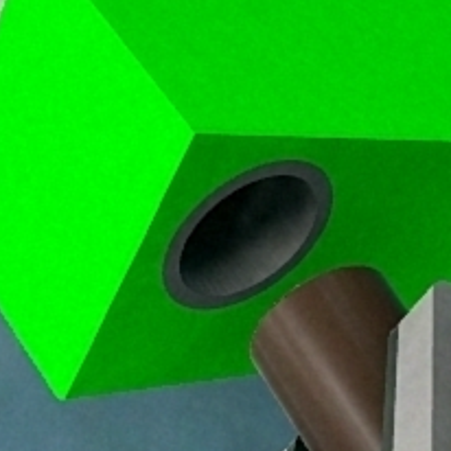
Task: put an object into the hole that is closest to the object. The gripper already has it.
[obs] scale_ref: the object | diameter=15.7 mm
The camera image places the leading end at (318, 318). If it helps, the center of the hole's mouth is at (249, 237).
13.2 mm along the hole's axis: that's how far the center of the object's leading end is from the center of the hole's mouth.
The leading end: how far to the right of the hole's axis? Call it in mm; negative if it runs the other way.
0.5
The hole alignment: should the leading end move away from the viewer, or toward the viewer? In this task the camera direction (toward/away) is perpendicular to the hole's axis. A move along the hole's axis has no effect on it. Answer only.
away
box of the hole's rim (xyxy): [179, 175, 317, 296]
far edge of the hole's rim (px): (276, 271)
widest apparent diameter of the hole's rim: 160 px
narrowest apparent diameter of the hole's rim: 89 px
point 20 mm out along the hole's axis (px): (355, 373)
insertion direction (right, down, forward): [-0.56, -0.72, 0.40]
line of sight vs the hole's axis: 57°
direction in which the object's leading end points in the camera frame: [-0.50, -0.77, 0.40]
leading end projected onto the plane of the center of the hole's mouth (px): (250, 230)
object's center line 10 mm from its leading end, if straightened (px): (374, 390)
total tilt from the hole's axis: 4°
